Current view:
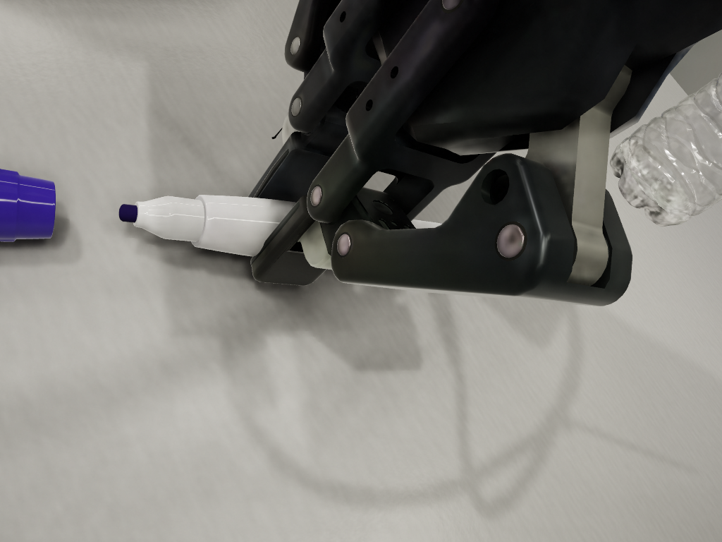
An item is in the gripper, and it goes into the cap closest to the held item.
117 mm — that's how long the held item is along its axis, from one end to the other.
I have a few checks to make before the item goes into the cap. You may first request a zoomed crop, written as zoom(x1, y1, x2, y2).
zoom(30, 140, 250, 360)
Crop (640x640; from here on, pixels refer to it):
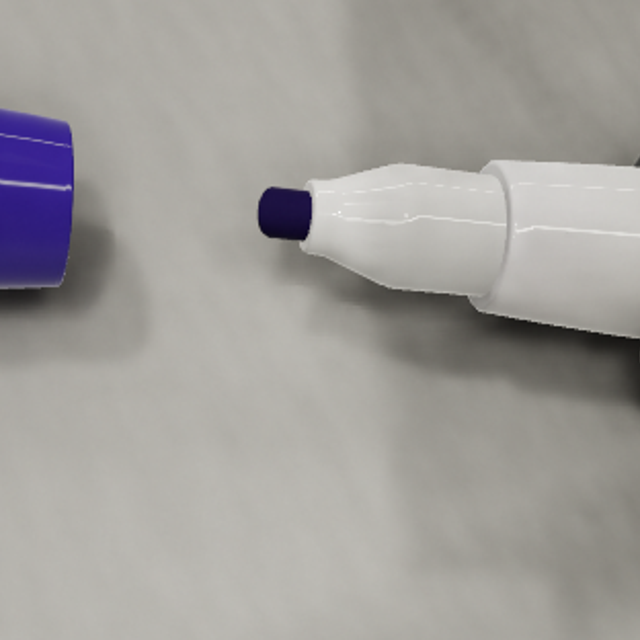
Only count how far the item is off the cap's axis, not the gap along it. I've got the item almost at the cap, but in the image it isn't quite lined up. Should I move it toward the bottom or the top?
bottom
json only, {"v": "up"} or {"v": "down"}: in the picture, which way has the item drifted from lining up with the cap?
{"v": "up"}
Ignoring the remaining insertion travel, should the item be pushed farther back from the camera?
Yes.
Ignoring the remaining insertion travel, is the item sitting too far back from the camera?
No.
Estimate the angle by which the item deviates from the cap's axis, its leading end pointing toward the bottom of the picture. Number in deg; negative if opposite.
-1
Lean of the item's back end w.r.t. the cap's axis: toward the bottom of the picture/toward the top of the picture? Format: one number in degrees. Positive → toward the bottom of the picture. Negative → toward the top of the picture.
1
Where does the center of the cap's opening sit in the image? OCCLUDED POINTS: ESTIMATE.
[63, 204]
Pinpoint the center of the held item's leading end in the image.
[254, 209]
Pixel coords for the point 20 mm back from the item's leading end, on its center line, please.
[472, 234]
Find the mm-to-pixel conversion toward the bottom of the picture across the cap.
11.5
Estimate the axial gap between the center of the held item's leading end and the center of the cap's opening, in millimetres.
15.0
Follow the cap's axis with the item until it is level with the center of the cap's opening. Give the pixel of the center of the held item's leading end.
[68, 193]
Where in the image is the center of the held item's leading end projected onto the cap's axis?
[246, 220]
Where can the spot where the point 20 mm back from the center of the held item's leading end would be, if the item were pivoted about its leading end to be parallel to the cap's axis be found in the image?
[472, 229]
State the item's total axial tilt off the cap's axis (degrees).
1
